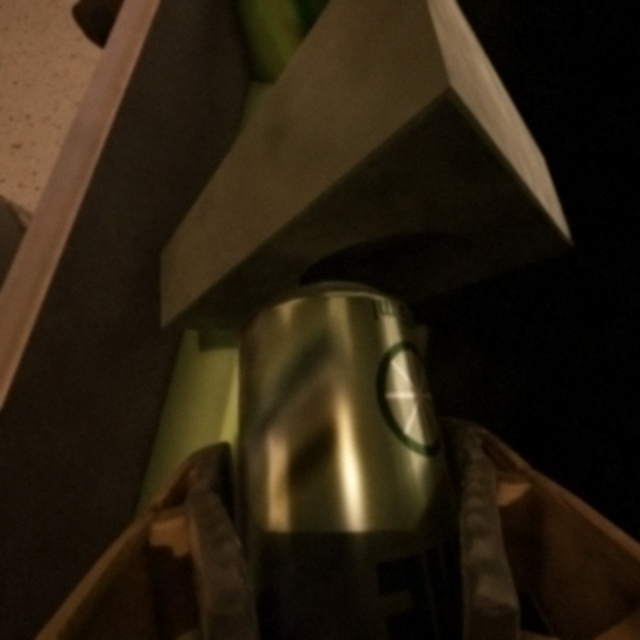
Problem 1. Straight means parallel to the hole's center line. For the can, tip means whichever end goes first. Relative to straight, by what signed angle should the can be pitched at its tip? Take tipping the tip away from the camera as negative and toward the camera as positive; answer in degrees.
+9°
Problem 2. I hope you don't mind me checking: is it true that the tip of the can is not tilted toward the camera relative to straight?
Yes
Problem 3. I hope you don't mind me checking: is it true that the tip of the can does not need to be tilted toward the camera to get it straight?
No
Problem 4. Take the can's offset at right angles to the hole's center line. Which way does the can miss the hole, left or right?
left
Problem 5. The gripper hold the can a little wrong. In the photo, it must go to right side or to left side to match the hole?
Right side
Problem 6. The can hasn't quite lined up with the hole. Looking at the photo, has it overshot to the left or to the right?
It has overshot to the left.
